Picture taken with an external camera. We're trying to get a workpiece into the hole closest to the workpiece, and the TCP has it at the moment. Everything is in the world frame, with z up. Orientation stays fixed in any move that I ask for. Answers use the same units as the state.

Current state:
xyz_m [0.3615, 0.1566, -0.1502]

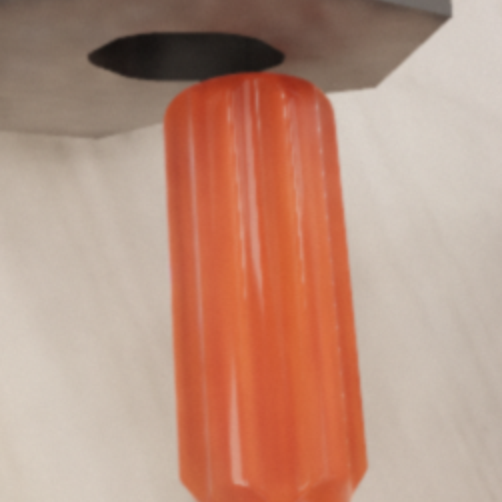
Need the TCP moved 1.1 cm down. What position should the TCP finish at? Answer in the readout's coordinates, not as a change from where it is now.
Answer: [0.3615, 0.1566, -0.1612]
